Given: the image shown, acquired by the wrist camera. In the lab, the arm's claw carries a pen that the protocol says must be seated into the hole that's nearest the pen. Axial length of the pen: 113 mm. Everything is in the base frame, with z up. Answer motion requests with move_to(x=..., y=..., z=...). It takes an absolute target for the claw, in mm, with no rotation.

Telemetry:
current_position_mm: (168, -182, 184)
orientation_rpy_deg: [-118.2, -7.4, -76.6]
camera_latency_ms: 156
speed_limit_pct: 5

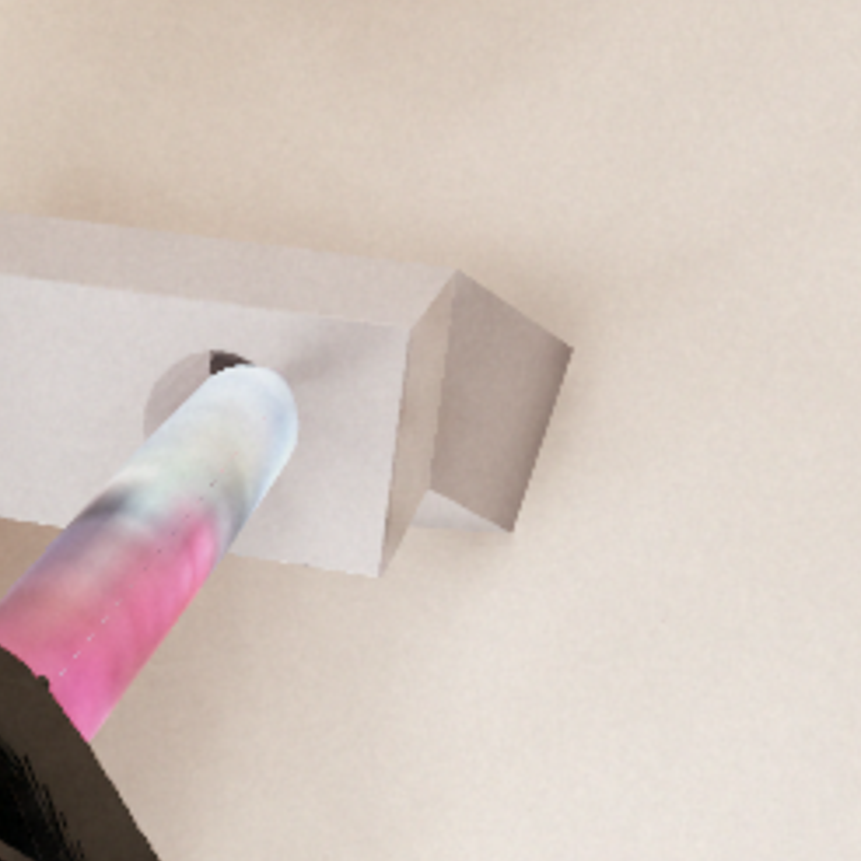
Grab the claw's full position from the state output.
(168, -182, 184)
